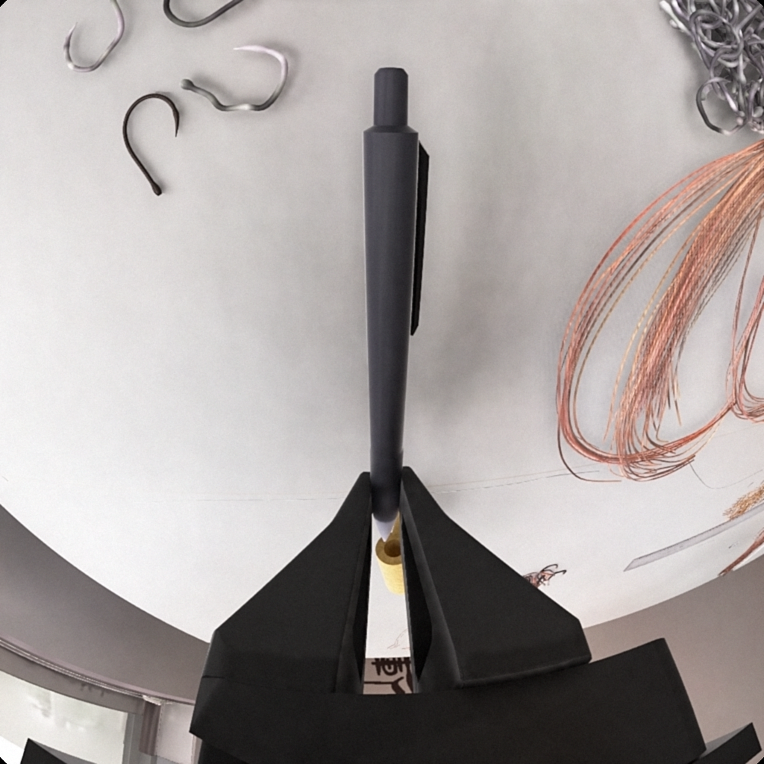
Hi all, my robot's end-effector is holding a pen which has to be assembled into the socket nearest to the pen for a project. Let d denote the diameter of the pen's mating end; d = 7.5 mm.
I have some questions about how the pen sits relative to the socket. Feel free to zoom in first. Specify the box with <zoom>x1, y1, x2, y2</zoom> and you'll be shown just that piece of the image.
<zoom>330, 480, 430, 580</zoom>
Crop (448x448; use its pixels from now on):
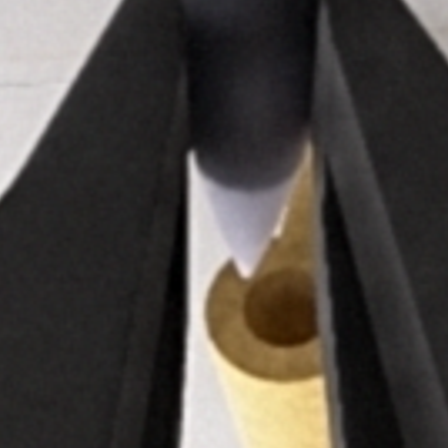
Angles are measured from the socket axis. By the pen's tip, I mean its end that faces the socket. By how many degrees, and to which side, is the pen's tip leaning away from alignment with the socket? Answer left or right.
6 degrees, left
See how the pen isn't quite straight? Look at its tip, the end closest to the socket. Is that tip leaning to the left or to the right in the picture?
Left
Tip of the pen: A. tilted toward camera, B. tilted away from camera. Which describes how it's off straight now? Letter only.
B
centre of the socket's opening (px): [287, 307]
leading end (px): [246, 273]
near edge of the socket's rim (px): [297, 347]
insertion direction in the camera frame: [0.11, 0.76, 0.64]
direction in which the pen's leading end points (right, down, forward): [-0.01, 0.75, 0.67]
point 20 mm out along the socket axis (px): [267, 209]
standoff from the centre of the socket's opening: 8.9 mm
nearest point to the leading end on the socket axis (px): [279, 267]
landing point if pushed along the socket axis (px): [256, 313]
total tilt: 7°
